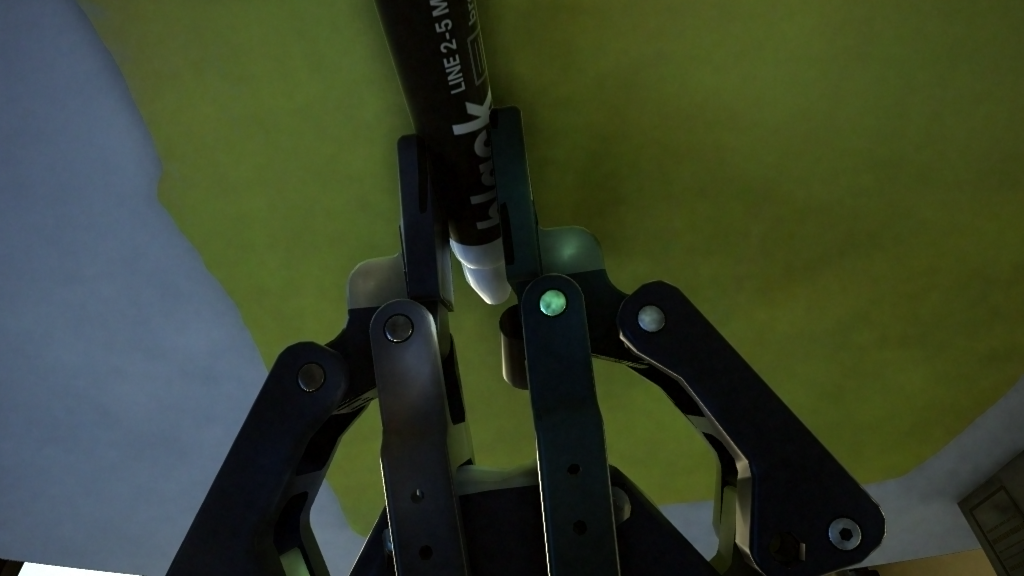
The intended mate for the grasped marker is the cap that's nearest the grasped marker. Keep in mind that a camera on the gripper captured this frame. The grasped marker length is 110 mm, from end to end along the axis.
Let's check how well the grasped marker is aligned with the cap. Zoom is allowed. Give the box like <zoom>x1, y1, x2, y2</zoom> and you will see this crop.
<zoom>330, 140, 590, 400</zoom>
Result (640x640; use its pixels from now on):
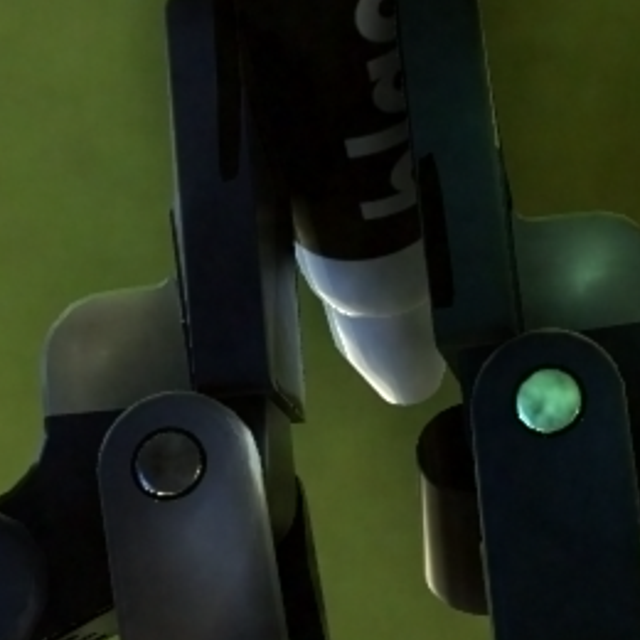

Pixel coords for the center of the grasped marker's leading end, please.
(408, 378)

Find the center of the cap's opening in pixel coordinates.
(476, 446)

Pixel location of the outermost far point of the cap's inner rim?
(468, 403)

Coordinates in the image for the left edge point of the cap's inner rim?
(417, 456)

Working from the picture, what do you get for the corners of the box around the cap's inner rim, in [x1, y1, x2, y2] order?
[417, 402, 535, 493]

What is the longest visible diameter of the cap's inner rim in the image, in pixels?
118

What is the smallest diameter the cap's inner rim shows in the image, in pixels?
89

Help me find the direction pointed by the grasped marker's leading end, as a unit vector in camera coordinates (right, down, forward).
[0.13, 0.65, 0.75]

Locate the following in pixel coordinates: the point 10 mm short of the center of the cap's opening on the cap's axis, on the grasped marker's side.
(468, 392)

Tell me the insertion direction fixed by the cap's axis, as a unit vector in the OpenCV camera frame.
[0.10, 0.69, 0.72]

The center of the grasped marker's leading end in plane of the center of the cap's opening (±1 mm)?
No

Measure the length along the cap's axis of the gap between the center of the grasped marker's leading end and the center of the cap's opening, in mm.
11.5

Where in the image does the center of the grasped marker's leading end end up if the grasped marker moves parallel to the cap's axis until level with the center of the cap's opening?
(420, 441)

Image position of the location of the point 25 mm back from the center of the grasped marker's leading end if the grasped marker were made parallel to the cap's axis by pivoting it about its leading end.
(379, 218)

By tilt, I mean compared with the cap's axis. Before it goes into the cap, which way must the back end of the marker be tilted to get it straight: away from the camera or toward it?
The back end must be tilted 2.5° away from the camera.

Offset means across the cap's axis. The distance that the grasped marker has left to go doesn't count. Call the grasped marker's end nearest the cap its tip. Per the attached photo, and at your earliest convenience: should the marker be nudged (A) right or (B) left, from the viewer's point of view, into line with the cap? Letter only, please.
A

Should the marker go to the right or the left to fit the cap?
It should go to the right.

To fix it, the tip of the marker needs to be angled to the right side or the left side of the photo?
It needs to be angled to the left side.

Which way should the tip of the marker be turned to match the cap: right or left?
Left

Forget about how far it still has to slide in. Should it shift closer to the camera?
Yes

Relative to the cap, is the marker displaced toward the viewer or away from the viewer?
Away from the viewer
